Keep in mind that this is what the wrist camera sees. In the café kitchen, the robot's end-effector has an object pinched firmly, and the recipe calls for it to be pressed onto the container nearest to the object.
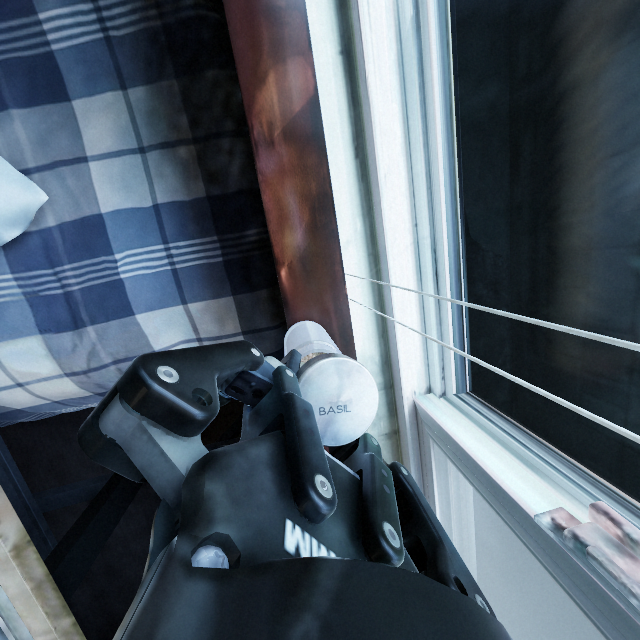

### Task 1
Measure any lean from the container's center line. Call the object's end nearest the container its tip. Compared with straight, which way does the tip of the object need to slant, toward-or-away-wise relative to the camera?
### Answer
Toward the camera
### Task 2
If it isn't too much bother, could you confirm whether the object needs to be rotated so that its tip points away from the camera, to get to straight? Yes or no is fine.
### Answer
No
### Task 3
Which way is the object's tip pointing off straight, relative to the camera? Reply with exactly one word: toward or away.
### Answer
away
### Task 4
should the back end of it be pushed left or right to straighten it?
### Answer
left
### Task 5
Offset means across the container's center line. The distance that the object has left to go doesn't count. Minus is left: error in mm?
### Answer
3.1 mm
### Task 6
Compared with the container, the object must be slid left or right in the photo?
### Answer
Left
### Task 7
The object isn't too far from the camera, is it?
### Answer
No, it isn't.
